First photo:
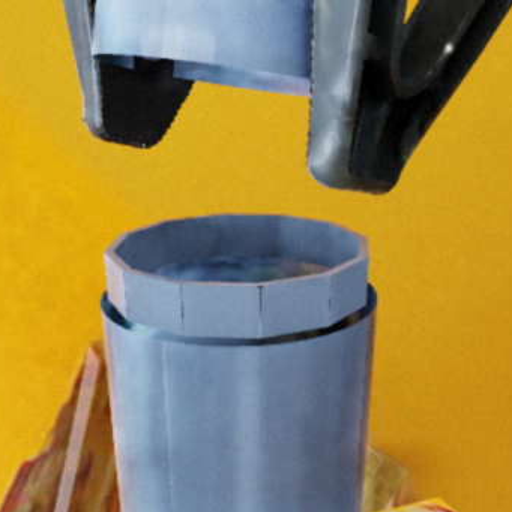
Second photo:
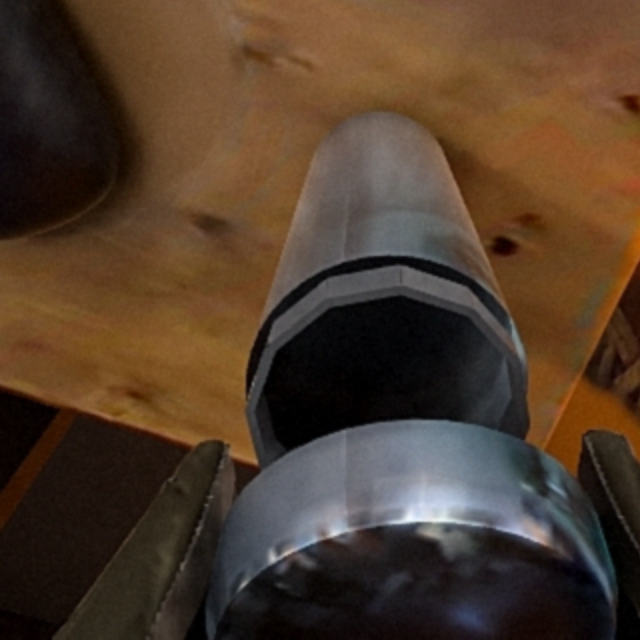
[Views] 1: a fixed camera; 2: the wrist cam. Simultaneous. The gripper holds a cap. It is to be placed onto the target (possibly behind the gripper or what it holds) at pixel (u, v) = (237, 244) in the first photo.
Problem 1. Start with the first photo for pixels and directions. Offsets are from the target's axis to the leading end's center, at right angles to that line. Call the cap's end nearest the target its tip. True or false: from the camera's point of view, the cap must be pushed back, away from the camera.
False
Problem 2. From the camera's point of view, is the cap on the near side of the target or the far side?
The far side.
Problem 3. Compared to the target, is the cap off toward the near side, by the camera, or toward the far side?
Toward the far side, 3.7 mm.
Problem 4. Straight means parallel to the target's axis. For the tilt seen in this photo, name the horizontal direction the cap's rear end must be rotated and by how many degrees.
Left, 9°
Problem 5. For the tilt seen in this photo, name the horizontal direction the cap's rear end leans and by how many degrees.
Right, 9°
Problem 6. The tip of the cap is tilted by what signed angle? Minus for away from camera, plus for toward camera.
+9°
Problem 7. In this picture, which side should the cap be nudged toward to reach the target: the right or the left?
It should be nudged toward the left.
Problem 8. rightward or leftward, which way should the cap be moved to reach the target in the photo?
leftward
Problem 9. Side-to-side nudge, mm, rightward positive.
-1.2 mm
